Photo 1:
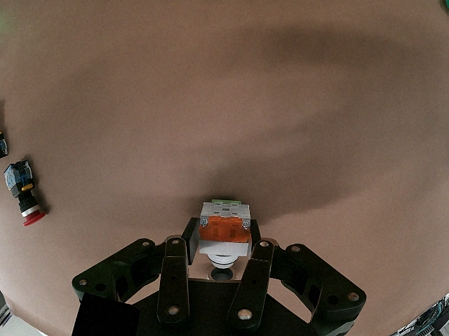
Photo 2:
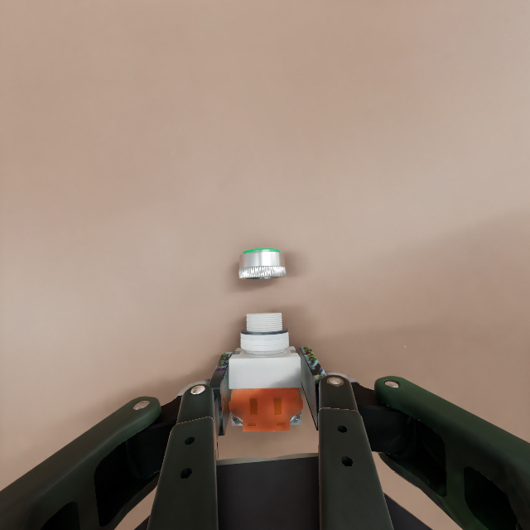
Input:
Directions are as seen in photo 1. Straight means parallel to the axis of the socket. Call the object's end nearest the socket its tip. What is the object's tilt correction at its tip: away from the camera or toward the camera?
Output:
The tip needs 4° toward the camera.
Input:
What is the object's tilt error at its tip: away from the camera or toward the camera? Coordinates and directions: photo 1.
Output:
The tip is off by 4° away from the camera.
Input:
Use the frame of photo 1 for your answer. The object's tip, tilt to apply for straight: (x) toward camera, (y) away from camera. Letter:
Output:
x
